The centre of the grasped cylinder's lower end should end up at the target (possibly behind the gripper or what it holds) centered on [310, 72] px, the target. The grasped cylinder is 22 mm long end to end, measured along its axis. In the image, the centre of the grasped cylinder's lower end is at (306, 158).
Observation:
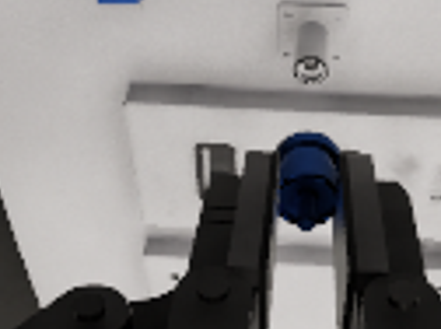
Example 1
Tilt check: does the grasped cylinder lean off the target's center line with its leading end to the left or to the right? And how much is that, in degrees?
Left, 1.1°
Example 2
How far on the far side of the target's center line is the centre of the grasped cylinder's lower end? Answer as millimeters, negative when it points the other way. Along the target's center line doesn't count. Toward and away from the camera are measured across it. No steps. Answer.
0
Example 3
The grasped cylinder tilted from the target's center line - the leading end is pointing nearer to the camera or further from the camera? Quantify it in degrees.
Further, 9.9°
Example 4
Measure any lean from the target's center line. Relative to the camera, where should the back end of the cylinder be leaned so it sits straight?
Away from the camera
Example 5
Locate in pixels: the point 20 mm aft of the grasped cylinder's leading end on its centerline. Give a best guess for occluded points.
(306, 217)
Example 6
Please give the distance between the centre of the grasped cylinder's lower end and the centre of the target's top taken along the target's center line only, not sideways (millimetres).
29 mm
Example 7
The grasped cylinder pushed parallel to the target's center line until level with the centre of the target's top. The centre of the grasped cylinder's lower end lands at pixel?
(310, 72)
